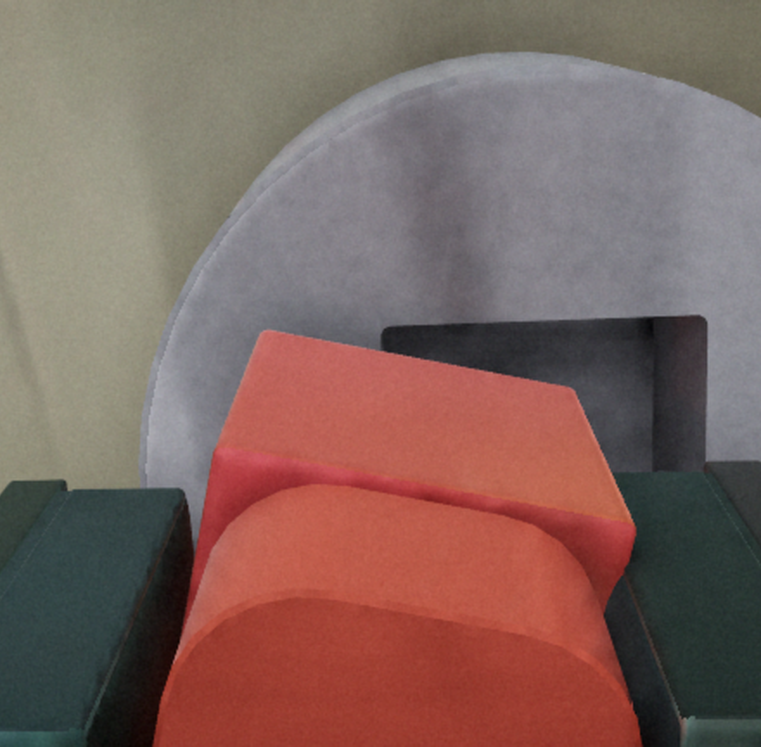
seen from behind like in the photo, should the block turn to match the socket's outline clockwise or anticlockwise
anticlockwise

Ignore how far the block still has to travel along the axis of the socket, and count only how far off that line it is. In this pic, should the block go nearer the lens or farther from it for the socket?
Farther

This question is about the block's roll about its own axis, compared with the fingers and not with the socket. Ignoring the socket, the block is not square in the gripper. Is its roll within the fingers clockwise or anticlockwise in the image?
Clockwise

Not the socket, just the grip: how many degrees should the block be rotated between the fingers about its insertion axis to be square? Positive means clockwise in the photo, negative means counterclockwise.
-12°

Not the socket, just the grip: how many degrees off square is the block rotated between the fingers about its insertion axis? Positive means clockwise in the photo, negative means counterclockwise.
12°

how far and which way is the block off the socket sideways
16 mm left

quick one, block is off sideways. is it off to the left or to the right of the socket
to the left
